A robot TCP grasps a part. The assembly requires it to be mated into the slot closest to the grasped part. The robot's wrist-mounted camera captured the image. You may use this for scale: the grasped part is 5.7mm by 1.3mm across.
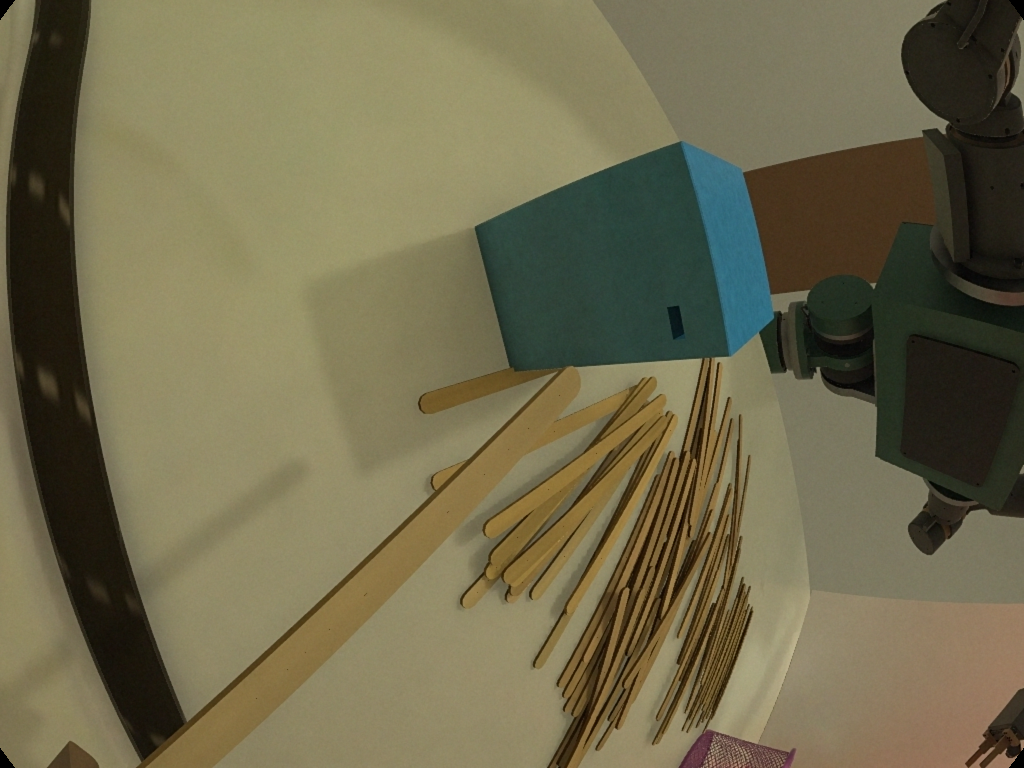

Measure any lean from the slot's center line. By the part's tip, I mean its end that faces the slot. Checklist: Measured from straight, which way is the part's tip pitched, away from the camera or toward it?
The tip is pitched 2° away from the camera.
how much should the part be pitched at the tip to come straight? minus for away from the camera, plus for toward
+2°
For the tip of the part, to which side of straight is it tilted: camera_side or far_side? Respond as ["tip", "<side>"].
["tip", "far_side"]
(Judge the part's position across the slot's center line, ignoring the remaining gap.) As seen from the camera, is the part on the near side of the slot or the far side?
far
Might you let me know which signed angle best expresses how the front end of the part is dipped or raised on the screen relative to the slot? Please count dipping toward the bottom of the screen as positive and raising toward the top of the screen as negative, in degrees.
-14°
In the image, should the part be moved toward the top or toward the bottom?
Top
